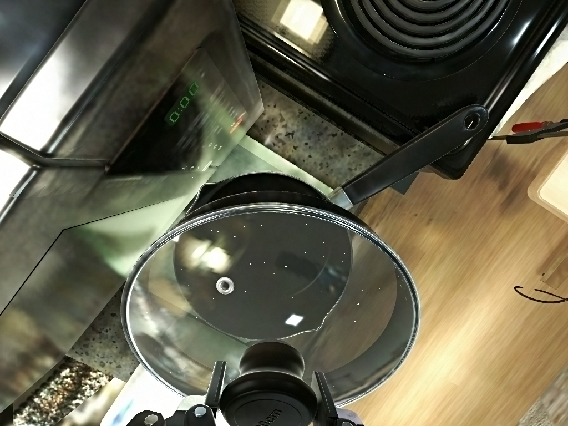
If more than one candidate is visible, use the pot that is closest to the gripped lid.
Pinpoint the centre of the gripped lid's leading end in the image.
[273, 304]
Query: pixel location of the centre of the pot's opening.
[264, 261]
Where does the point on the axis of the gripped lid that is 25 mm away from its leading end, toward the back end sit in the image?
[272, 330]
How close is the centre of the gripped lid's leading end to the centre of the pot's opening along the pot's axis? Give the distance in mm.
Can't tell exactly from this far: about 90 to 122 mm. A closer look would settle it.
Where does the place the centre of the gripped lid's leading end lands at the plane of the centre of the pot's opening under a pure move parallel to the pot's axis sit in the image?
[275, 261]
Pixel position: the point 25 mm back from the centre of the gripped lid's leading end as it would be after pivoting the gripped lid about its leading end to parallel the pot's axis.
[273, 322]
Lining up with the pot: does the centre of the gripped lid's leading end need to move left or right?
Left
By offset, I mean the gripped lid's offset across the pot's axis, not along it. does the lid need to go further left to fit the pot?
yes
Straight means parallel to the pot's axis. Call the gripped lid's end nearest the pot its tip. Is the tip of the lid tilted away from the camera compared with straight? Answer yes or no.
no
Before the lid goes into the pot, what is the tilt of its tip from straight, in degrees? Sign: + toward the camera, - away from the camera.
+15.7°
